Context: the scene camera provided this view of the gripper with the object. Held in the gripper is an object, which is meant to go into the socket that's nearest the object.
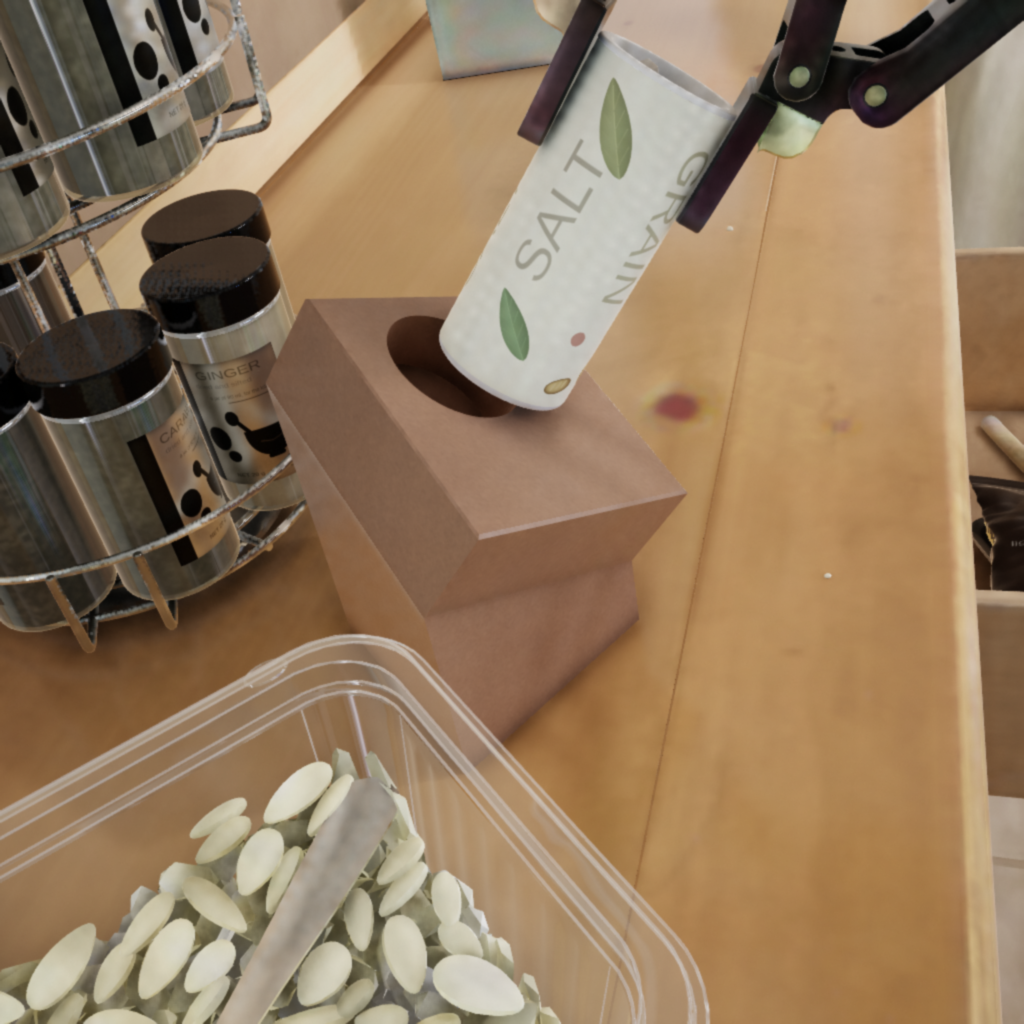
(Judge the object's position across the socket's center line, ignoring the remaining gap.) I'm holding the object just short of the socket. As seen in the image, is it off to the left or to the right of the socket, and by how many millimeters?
To the right, 11.7 mm
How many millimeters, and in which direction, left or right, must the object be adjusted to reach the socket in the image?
11.7 mm, left
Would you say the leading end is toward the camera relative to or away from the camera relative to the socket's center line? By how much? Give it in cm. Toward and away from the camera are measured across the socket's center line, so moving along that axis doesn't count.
0.53 cm away
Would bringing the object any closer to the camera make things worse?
No
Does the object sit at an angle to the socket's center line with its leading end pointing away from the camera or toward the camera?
Toward
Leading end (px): [500, 370]
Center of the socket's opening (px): [454, 365]
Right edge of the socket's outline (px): [517, 404]
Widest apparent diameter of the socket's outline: 148 px
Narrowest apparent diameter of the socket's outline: 78 px
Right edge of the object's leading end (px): [560, 405]
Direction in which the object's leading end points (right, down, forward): [-0.47, 0.76, 0.45]
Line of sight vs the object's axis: 68.6°
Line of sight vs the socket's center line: 58.3°
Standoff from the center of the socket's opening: 0.32 cm
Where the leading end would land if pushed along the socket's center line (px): [494, 378]
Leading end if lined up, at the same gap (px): [459, 356]
